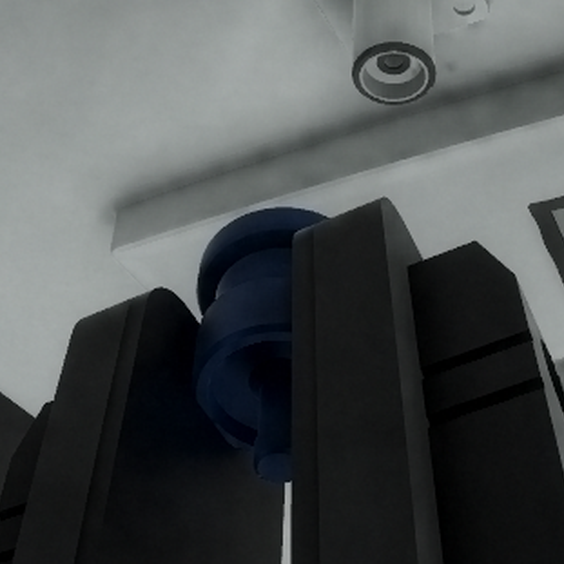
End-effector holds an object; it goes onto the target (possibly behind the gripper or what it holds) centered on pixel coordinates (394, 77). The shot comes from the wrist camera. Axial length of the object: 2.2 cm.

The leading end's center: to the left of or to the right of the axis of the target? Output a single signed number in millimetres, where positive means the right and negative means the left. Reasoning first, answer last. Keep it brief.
Leading end at (285, 276), target at (394, 77)
Gap along the axis ≈ 25.8 mm
Pushed straight on, it lands at (298, 69)
Its miss has a component of 96.2 px to the left
Scale that way ≈ 10.1 px/mm
Offset = 96.2 / 10.1 = 9.5 mm
Answer: -9.5
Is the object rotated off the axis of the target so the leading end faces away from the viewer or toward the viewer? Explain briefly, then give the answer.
If it were straight, the object would be seen about 53° from end-on
It's seen about 36° from end-on
Its rear end leans 53 - 36 = 17° toward the viewer, so its leading end points away from the viewer
Answer: Away
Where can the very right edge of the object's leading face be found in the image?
(372, 276)
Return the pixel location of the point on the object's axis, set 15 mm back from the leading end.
(279, 396)
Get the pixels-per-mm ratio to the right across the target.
10.1
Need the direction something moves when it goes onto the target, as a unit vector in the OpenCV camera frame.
[0.04, -0.86, 0.51]
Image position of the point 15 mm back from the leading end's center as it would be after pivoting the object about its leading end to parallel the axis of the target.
(276, 433)
